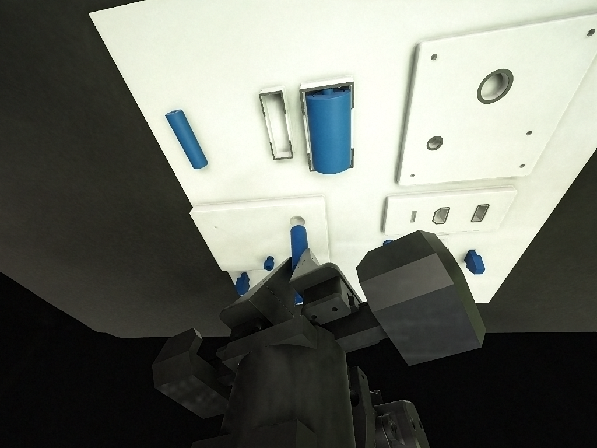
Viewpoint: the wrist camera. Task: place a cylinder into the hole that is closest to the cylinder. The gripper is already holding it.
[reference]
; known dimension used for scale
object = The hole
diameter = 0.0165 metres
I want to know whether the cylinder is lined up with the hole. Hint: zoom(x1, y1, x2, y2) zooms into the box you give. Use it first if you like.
zoom(250, 190, 350, 290)
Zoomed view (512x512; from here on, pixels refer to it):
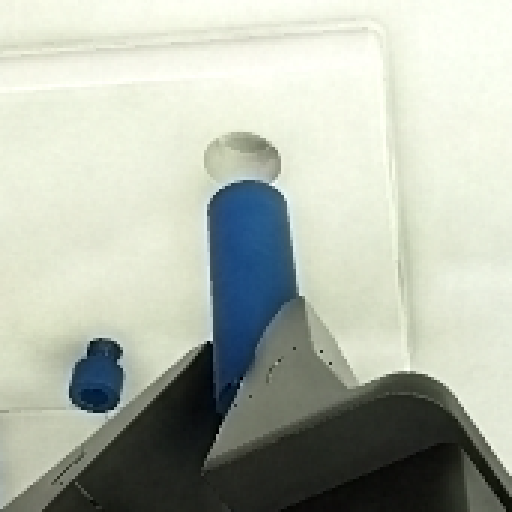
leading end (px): x=247, y=209
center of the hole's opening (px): x=242, y=163
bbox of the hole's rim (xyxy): [203, 133, 280, 191]
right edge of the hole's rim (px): x=281, y=167
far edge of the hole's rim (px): x=238, y=192
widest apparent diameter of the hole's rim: 78 px
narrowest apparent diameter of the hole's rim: 59 px
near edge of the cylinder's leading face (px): x=251, y=177
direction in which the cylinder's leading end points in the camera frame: [-0.06, -0.64, 0.76]

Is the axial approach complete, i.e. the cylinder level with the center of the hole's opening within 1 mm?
no
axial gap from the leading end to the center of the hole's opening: 20.8 mm
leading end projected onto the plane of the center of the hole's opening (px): x=254, y=142

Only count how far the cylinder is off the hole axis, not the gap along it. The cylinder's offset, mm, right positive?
2.2 mm

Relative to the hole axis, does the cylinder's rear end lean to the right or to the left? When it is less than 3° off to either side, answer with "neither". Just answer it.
right

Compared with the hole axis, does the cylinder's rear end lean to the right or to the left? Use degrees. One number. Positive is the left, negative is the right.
-7.4

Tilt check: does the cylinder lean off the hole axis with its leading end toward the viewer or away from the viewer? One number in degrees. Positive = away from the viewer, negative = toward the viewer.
1.4

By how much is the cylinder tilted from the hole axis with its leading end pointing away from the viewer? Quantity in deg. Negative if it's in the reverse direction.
1.4

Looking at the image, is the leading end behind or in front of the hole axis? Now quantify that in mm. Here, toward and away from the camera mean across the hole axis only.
in front, 6.1 mm
